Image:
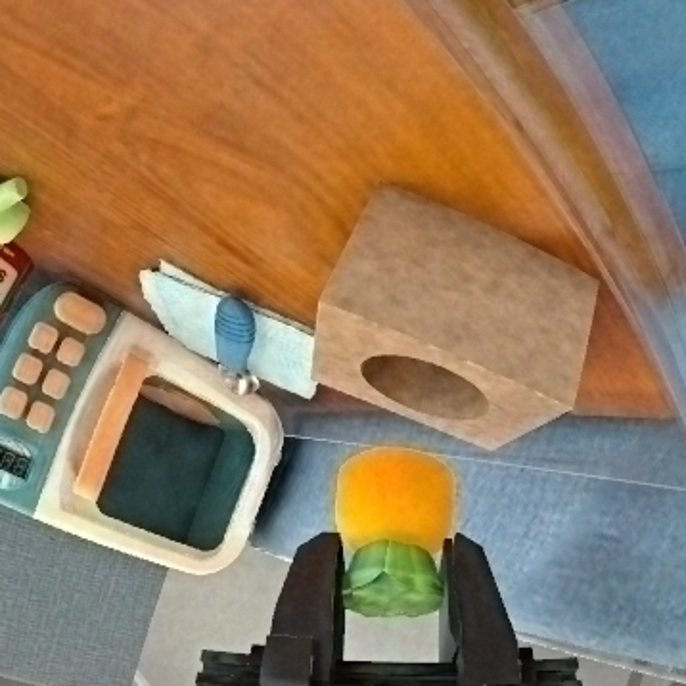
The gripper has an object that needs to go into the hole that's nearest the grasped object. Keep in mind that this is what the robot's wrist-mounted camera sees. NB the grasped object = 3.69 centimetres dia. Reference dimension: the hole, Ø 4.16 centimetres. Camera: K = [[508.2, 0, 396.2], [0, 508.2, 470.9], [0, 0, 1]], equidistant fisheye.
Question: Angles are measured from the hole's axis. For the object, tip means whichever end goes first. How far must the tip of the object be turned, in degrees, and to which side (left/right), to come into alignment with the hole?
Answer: 14 degrees, right
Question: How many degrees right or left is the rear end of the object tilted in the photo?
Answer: 14° right.
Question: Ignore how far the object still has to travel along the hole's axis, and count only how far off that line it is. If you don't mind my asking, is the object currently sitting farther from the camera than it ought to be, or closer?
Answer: farther
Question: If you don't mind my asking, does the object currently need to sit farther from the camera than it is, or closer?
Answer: closer
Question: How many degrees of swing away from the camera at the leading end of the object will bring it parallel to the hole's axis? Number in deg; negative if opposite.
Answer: -19
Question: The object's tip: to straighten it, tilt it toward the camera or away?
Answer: Toward, by 19°.
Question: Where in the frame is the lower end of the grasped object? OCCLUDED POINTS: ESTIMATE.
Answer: (397, 476)
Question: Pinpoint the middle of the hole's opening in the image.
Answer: (424, 390)
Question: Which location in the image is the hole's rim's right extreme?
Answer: (487, 413)
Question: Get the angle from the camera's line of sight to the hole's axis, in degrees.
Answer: 68
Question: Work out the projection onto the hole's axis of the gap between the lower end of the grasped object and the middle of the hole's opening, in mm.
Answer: 25.8
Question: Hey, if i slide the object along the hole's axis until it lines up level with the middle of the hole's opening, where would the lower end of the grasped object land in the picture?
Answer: (422, 404)
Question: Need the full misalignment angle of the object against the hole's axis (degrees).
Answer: 23
